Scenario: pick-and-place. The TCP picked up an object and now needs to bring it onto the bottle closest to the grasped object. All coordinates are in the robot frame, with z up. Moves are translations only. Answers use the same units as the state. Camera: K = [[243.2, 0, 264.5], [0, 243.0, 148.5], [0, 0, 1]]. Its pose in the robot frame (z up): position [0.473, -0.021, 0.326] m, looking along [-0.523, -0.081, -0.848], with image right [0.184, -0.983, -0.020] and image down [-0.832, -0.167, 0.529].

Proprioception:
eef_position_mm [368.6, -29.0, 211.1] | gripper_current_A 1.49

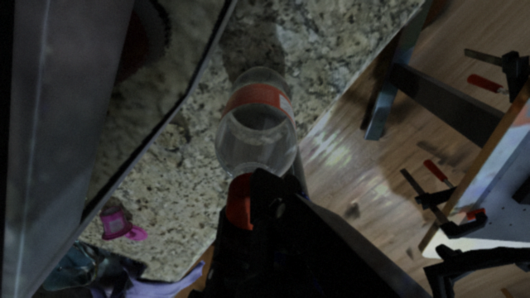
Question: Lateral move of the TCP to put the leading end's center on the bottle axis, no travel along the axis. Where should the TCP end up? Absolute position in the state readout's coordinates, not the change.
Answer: [366.5, -28.9, 211.1]

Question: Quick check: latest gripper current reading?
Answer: 1.49 A
